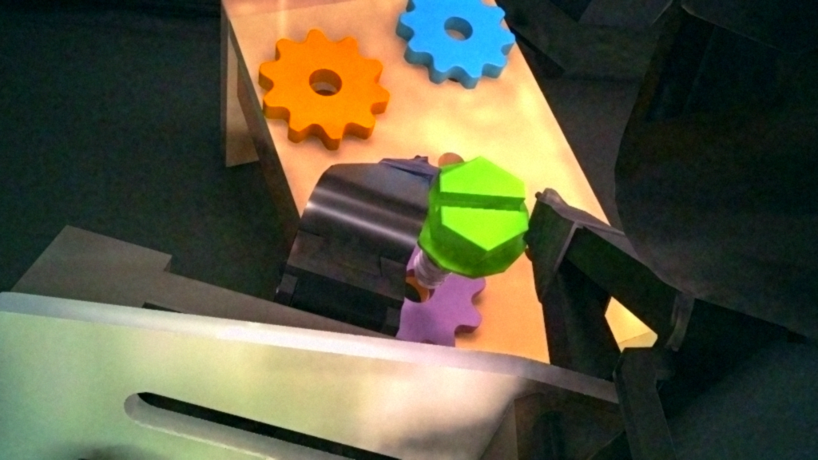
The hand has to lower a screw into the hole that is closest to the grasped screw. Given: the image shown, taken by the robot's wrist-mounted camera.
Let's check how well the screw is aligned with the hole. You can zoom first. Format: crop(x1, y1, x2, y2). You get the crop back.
crop(370, 200, 540, 370)
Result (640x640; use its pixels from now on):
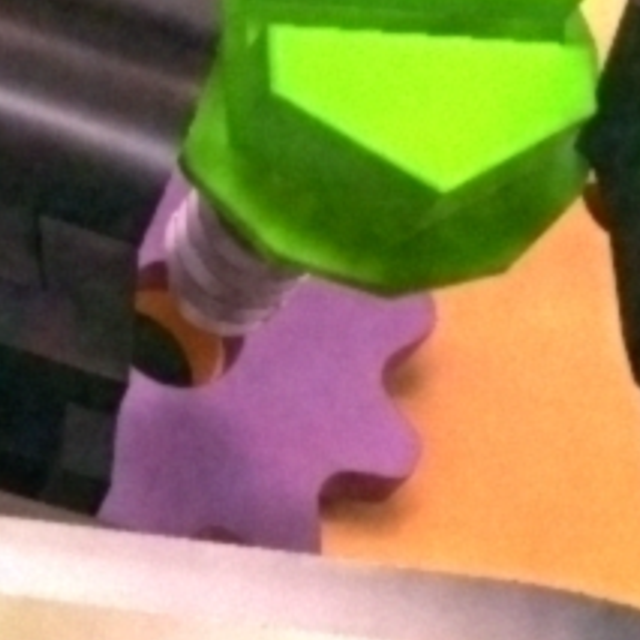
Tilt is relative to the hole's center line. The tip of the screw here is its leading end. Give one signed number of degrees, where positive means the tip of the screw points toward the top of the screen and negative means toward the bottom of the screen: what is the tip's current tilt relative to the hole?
4
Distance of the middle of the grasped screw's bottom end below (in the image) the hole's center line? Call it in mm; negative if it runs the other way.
+5
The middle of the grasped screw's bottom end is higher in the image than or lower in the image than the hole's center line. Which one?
Lower
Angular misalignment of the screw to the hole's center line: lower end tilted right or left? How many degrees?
Left, 1 degree
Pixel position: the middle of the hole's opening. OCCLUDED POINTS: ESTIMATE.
[178, 322]
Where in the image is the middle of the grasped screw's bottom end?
[222, 278]
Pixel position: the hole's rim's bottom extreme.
[178, 387]
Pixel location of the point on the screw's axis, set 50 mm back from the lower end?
[396, 66]
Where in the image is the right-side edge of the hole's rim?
[245, 327]
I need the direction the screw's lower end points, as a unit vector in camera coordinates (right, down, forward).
[-0.23, 0.36, 0.90]
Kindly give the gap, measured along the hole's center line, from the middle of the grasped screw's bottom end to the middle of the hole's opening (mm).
24 mm
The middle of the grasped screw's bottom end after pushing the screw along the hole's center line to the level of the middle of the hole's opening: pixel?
[163, 368]
